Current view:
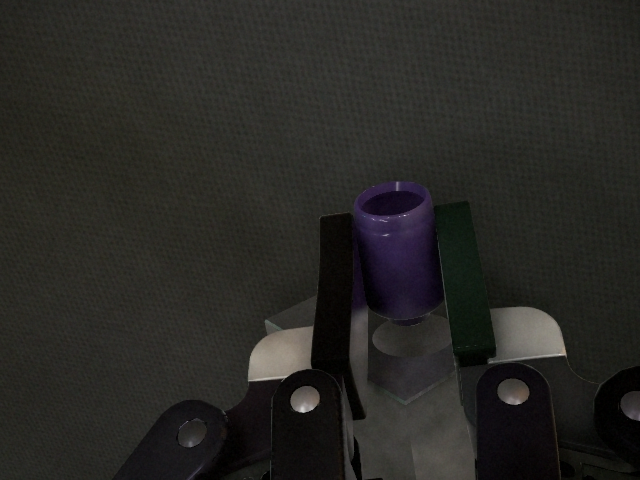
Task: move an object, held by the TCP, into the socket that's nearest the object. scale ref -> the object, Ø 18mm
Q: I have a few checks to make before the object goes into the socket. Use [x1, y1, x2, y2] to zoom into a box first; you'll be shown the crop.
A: [290, 140, 530, 380]
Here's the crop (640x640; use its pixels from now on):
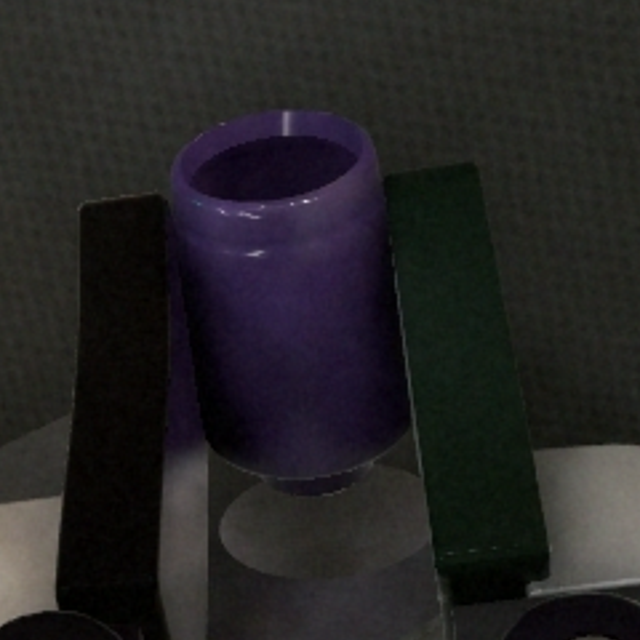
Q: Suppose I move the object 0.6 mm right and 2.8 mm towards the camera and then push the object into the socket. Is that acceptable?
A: Not yet. Tilt the object's rear end 9 degrees away from the camera, pivoting on its leading end. Then make that move, and push it straight in.
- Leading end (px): (316, 463)
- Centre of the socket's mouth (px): (330, 517)
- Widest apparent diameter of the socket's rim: 225 px
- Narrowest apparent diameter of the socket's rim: 114 px
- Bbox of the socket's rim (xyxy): [219, 462, 443, 578]
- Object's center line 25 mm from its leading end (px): (278, 207)
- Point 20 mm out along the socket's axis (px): (300, 299)
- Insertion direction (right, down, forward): [0.17, 0.91, 0.37]
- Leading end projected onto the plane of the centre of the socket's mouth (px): (321, 501)
